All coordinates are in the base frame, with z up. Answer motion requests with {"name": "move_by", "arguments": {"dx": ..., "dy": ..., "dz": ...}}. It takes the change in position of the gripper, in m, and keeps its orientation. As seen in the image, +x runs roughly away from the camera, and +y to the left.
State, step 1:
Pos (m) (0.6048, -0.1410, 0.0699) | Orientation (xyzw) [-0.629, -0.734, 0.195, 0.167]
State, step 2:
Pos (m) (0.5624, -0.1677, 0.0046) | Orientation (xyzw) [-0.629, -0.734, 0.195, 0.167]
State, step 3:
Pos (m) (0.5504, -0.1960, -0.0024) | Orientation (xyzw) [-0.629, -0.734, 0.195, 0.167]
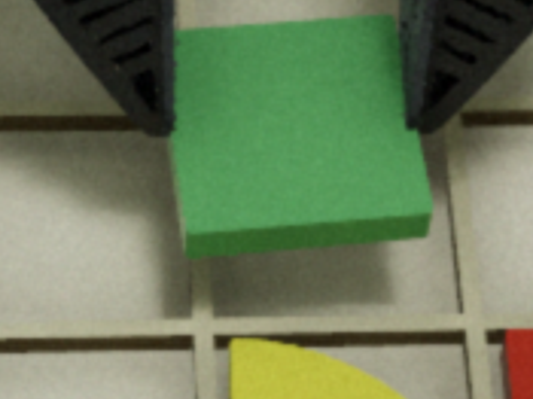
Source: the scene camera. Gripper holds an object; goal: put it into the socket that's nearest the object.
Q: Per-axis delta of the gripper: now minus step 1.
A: (-0.0544, -0.0550, -0.0723)
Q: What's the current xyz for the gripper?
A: (0.5504, -0.1960, -0.0024)
